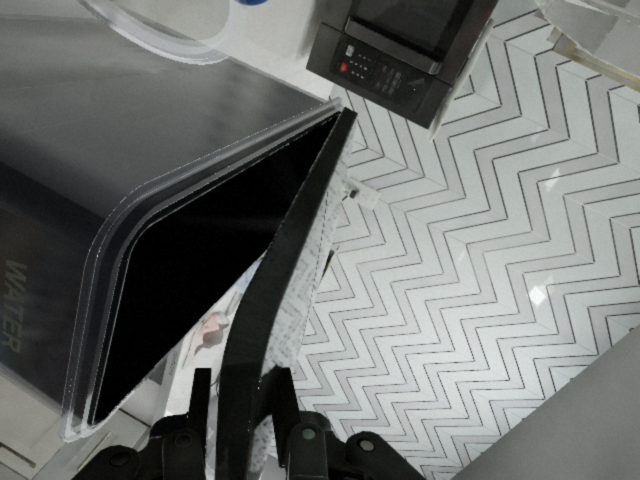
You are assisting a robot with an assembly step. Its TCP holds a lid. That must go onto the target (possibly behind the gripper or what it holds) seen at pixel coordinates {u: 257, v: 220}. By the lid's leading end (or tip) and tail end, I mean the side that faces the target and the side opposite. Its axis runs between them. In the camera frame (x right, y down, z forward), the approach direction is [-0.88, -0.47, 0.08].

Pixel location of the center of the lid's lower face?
(300, 254)
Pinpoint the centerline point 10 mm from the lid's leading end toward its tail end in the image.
(315, 257)
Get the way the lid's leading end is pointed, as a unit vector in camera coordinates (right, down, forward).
[-0.97, -0.22, 0.07]
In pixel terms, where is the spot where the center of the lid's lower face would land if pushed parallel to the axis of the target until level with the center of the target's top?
(253, 228)
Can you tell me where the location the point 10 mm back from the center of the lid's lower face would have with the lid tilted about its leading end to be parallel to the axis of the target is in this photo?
(313, 261)
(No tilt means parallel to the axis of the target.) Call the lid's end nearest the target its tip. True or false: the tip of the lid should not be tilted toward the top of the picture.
False
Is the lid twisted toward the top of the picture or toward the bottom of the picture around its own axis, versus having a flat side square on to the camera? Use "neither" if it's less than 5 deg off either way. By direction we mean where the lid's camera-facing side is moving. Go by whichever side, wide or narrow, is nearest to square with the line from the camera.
Down
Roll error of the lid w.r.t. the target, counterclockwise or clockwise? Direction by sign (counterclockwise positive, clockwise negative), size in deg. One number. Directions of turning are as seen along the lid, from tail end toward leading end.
4
